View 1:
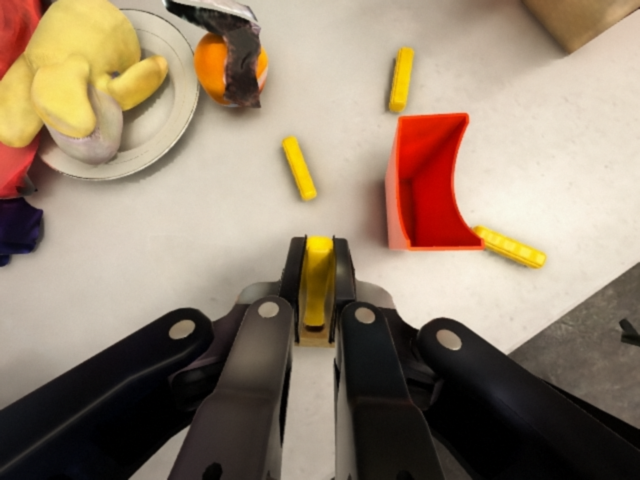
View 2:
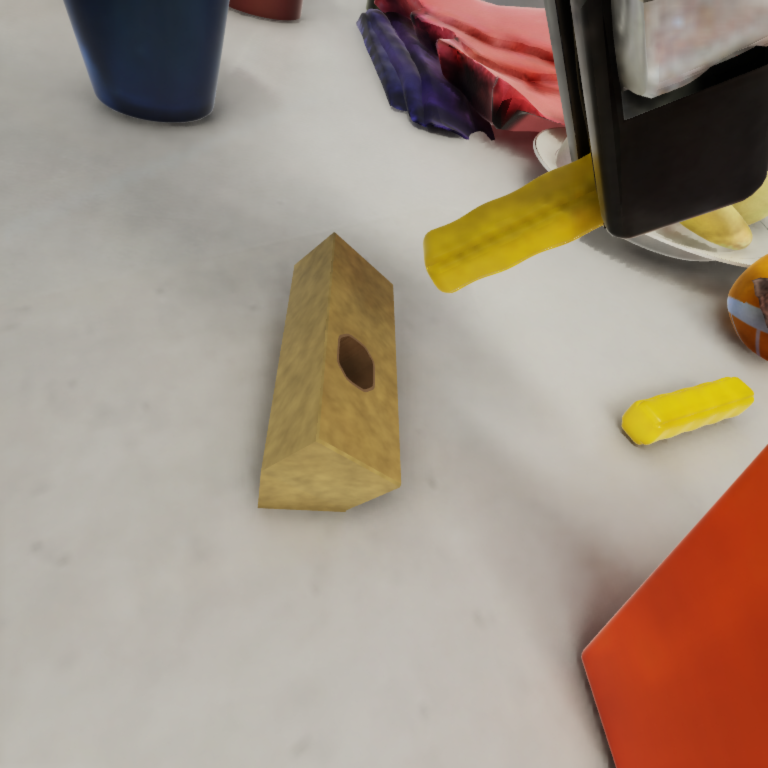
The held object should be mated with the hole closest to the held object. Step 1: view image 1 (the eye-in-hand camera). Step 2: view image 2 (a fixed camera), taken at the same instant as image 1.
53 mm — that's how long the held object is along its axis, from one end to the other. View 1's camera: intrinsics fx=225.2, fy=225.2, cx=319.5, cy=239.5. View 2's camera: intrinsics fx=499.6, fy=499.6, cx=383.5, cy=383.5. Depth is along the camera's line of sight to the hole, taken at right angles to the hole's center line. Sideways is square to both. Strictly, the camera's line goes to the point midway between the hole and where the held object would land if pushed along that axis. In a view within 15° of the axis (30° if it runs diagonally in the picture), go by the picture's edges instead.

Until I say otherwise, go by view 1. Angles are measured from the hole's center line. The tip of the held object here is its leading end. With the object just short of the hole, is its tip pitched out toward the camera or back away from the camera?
Out toward the camera

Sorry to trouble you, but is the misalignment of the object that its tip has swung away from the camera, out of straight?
No

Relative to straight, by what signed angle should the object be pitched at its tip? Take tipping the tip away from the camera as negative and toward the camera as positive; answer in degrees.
-11°

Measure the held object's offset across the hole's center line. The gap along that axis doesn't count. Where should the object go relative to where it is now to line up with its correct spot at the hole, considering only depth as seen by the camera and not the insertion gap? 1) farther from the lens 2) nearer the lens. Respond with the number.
1

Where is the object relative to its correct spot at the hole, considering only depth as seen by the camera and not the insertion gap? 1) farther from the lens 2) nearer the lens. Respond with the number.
2

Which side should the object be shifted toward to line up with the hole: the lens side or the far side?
the far side
